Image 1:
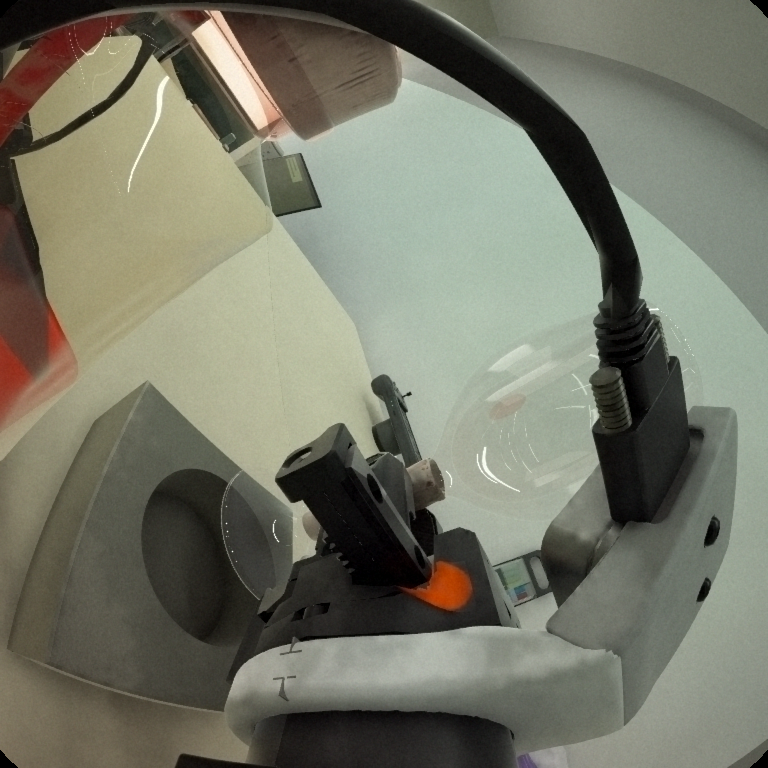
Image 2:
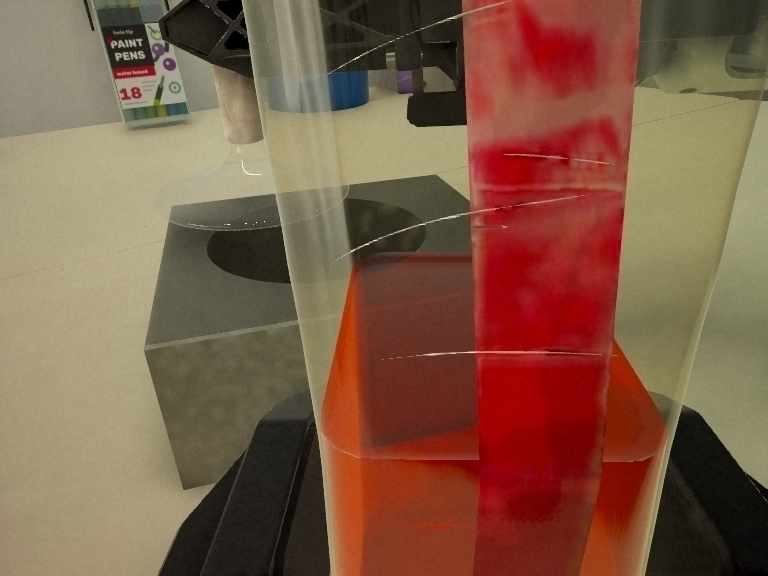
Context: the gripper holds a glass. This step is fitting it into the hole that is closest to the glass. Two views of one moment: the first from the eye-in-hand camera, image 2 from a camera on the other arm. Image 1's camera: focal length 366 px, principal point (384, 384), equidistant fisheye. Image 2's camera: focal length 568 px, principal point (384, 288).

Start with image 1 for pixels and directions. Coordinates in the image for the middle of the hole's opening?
(218, 555)

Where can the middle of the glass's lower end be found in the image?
(276, 538)

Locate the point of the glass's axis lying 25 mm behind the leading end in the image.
(321, 523)

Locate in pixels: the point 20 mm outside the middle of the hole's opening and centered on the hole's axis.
(255, 545)

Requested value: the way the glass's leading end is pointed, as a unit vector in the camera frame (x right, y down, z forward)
[-0.88, 0.43, 0.19]

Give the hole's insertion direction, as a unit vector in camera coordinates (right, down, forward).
[-0.90, 0.42, 0.16]

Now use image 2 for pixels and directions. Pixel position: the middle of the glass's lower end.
(254, 193)

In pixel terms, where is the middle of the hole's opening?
(318, 233)

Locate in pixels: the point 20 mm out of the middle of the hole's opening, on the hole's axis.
(312, 175)

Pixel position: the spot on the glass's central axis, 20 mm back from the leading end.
(246, 137)

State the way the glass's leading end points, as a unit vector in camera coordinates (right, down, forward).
[0.02, 0.87, 0.49]

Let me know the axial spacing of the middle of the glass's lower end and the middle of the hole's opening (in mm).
8.6

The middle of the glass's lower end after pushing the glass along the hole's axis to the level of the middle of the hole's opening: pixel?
(257, 215)

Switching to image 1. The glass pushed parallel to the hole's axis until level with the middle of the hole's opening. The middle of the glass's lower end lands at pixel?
(262, 542)

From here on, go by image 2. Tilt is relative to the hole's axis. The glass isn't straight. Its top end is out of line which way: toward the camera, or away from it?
toward

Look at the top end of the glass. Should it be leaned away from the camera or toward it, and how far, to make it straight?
Away from the camera, 2 degrees

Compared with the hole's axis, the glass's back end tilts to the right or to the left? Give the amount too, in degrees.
1° right

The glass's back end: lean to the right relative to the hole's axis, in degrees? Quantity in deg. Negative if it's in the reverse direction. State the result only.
1

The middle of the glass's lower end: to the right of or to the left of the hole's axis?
Left

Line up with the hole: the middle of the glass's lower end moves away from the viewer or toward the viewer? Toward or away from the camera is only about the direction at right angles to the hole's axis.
Toward

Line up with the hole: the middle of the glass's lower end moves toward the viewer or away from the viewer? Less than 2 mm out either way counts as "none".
Toward

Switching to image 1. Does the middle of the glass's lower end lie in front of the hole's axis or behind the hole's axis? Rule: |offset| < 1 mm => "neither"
Behind

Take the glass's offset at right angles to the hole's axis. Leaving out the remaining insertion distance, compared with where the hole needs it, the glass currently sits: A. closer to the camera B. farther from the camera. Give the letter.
B
